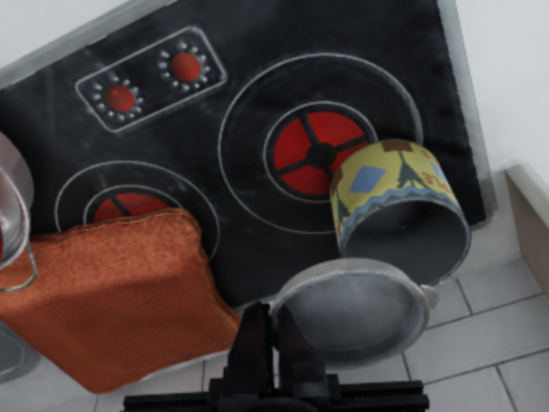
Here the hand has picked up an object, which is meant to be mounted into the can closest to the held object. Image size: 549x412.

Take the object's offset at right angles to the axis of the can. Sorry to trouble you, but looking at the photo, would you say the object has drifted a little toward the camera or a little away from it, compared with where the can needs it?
toward
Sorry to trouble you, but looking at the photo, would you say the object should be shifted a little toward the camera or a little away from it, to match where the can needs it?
away
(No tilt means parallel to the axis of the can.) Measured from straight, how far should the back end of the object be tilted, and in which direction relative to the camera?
3.0°, toward the camera
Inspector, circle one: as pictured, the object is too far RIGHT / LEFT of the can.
Left
